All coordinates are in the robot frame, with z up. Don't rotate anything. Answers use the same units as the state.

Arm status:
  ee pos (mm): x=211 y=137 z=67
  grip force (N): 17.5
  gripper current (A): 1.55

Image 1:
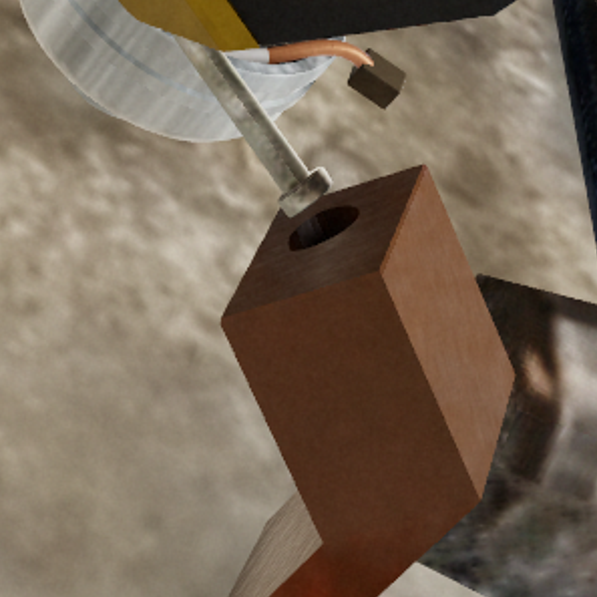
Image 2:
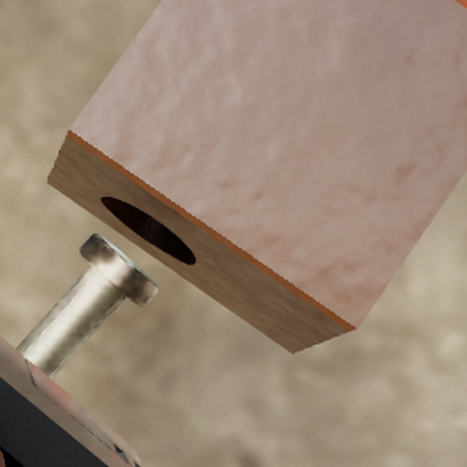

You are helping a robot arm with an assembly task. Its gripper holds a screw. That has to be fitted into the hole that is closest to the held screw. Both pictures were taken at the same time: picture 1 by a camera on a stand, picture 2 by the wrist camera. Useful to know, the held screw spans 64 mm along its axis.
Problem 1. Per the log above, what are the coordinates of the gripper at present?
x=211 y=137 z=67
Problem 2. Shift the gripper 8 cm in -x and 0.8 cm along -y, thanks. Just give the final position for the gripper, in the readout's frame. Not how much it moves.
x=131 y=129 z=67
